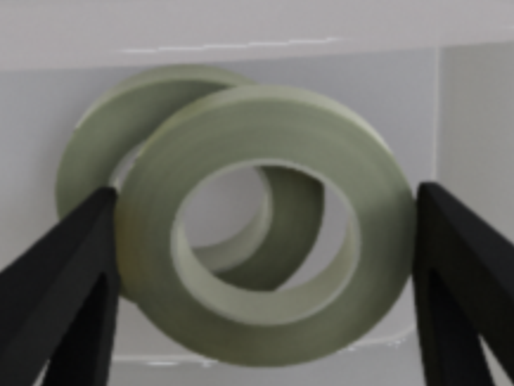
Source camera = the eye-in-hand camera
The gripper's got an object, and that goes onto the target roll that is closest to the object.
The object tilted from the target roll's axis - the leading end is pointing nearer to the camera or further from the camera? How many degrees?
Further, 4°

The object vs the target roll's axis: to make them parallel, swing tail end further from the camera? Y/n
Yes

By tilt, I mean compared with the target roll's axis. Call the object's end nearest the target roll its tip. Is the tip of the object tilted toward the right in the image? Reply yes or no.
yes

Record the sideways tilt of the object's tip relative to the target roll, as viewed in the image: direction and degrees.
Right, 4°

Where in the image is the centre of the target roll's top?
x=189, y=208

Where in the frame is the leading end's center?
x=265, y=222

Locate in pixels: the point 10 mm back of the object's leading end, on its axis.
x=266, y=246

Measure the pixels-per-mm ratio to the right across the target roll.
5.3

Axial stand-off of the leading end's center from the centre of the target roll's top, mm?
6.8 mm

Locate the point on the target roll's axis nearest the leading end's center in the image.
x=188, y=225

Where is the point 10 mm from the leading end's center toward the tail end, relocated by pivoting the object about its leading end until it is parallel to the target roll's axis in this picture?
x=269, y=250

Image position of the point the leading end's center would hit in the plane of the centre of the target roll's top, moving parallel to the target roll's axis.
x=262, y=205

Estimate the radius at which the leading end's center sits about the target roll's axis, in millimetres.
13.9 mm
